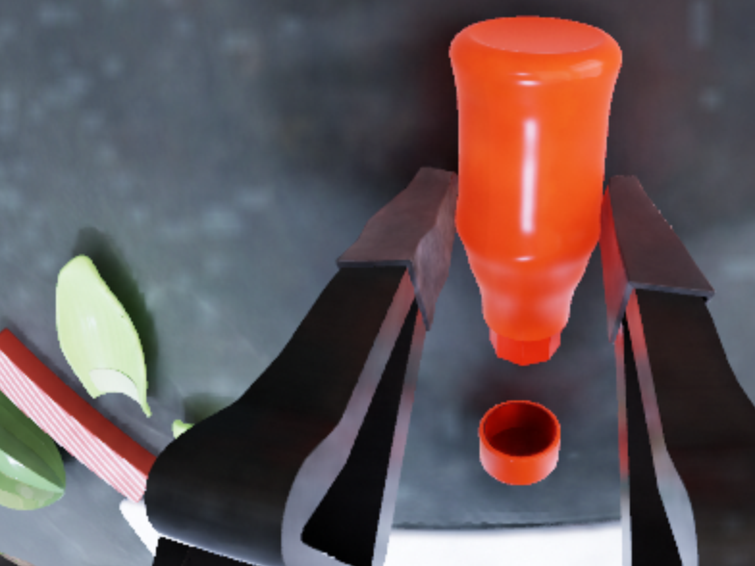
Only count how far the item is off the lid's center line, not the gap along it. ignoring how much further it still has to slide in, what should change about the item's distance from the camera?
make it closer
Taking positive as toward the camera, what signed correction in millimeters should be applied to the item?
+4.9 mm
